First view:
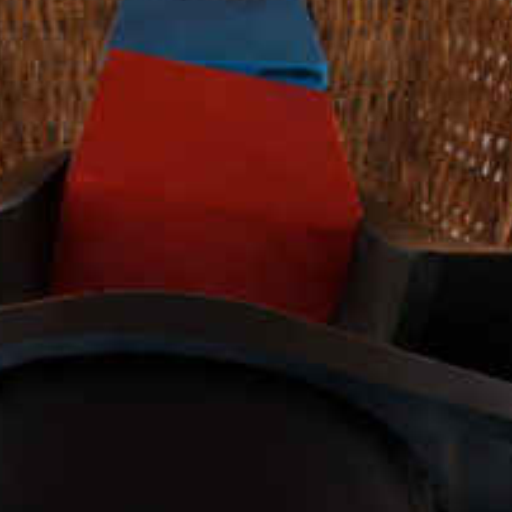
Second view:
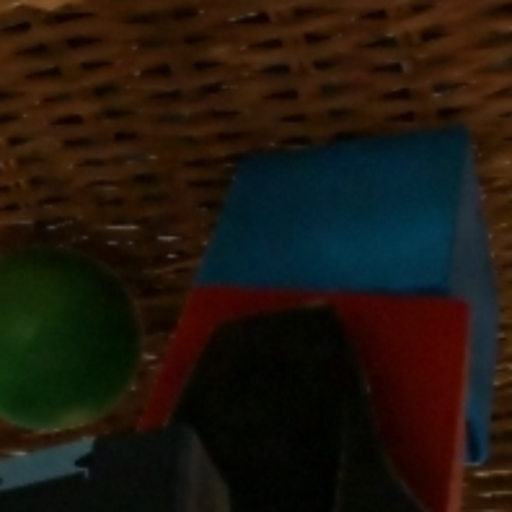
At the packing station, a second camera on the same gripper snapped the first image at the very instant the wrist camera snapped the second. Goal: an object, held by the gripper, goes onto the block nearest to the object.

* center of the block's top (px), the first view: (210, 159)
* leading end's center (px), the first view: (195, 161)
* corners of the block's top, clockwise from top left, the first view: (98, 57), (329, 64), (304, 244), (105, 237)
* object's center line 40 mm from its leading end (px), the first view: (189, 279)
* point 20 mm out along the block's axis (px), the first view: (209, 210)
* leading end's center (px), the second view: (338, 385)
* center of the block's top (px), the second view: (343, 392)
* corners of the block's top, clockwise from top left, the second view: (180, 307), (447, 281), (489, 467), (264, 475)
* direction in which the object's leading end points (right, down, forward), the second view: [0.16, -0.76, 0.63]
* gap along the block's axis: 1 mm
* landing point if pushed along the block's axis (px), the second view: (339, 380)
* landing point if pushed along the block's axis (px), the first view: (195, 158)
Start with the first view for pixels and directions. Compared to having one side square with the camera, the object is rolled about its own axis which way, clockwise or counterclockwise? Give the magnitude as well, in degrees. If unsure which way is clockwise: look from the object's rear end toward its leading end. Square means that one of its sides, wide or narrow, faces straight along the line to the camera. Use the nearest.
clockwise, 10°
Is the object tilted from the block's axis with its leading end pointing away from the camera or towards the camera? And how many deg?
0°
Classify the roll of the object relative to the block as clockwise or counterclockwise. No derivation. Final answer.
clockwise
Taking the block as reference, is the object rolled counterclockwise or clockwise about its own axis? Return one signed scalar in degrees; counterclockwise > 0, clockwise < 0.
-11
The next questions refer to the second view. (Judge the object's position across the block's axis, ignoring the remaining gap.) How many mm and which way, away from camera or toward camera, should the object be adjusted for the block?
3 mm away from the camera.
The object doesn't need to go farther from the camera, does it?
Yes, it does.
